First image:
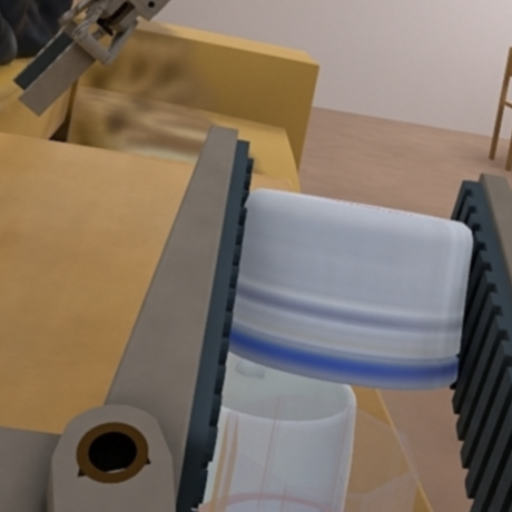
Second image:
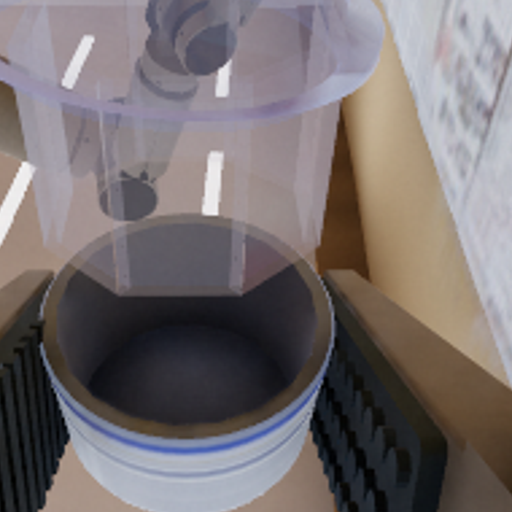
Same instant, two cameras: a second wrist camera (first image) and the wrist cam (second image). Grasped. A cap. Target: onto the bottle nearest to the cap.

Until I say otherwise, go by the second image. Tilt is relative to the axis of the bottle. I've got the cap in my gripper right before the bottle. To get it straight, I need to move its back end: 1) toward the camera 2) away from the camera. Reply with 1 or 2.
1
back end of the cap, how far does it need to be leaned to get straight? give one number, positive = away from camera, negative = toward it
-11.7°
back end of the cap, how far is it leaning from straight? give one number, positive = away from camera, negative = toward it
+11.7°
